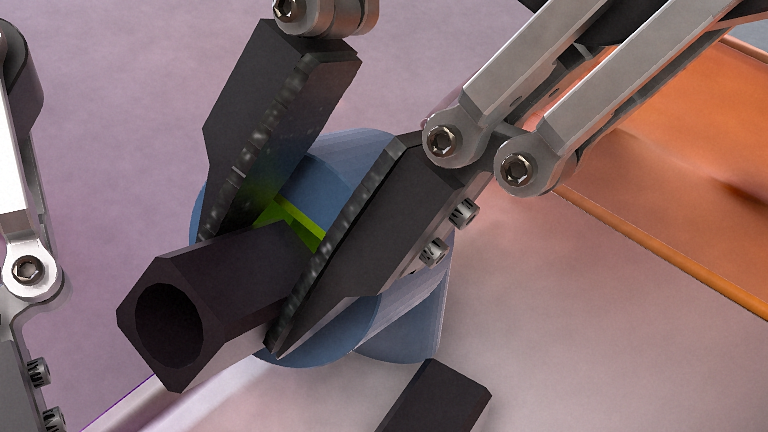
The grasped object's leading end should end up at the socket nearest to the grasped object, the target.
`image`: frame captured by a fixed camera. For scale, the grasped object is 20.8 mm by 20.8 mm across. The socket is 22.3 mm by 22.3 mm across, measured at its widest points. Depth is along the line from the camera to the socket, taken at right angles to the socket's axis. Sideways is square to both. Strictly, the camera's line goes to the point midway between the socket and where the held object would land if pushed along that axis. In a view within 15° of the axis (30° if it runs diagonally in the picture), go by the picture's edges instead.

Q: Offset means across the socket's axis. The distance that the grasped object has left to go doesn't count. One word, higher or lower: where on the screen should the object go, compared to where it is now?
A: higher
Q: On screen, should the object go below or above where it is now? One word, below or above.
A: above
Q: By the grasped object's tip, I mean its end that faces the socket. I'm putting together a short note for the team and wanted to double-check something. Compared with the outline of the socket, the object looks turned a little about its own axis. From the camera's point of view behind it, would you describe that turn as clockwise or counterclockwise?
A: Clockwise
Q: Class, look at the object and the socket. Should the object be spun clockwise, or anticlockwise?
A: anticlockwise
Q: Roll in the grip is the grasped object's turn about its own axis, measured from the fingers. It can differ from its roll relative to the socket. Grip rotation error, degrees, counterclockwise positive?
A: -6°
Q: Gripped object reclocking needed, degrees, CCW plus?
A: +6°
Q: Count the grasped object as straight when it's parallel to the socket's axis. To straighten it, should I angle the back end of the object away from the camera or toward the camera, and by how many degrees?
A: Toward the camera, 2 degrees
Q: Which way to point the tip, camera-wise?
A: Away from the camera.
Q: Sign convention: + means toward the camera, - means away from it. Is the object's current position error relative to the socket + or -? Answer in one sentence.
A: The error is +.
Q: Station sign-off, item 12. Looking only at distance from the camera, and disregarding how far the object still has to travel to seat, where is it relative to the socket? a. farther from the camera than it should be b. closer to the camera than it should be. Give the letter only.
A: b
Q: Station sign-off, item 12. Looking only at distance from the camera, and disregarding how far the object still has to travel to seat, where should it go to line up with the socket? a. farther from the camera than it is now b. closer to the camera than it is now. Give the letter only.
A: a
